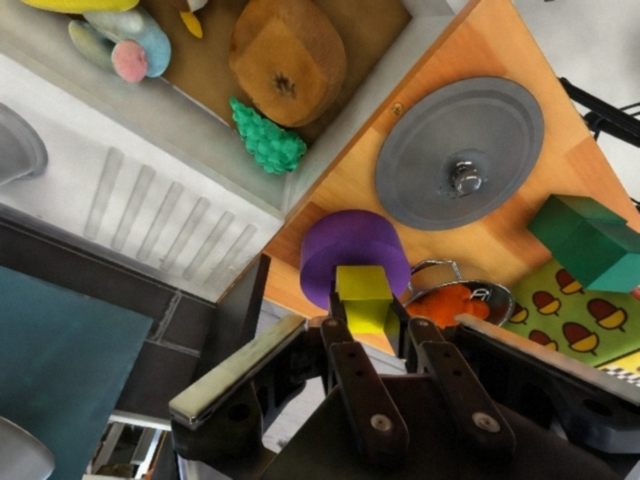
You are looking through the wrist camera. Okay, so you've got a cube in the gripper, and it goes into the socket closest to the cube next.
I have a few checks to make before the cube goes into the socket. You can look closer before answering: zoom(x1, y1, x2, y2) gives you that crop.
zoom(290, 220, 410, 340)
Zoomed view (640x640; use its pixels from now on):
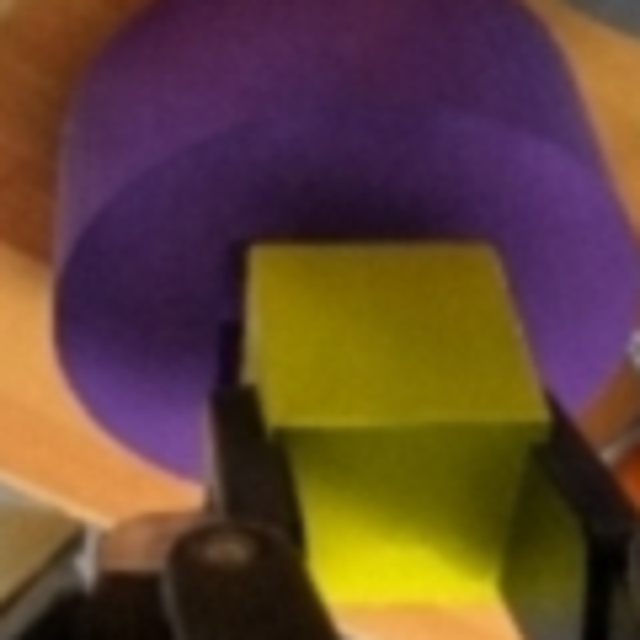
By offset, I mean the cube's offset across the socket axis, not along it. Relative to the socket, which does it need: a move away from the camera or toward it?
away
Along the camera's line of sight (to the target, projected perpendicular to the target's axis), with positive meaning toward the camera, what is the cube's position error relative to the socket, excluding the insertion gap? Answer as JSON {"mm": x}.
{"mm": 6}
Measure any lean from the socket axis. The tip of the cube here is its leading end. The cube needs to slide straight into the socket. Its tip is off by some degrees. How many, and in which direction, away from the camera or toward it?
4 degrees, away from the camera.
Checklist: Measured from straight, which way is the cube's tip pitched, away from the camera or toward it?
The tip is pitched 4° away from the camera.
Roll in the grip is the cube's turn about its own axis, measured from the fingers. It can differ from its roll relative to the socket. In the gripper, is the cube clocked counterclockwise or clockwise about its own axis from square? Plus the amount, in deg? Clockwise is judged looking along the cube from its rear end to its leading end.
0 deg
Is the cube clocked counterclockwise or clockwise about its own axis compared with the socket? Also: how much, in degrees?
1 deg counterclockwise
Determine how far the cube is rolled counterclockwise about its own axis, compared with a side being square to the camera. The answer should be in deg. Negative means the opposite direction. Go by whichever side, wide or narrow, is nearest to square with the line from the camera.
-13
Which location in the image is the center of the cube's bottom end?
(360, 334)
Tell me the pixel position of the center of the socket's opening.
(346, 332)
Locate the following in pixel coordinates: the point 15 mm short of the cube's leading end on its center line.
(378, 425)
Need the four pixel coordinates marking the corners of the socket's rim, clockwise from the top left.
(227, 239), (495, 241), (452, 415), (213, 414)
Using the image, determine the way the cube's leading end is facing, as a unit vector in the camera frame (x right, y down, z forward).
[-0.02, -0.57, 0.82]
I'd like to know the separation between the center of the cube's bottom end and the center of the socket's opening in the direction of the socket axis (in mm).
6
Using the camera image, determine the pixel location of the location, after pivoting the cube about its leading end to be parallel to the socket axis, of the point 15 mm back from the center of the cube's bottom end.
(376, 432)
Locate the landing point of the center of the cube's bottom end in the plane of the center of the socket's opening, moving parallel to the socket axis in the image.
(354, 298)
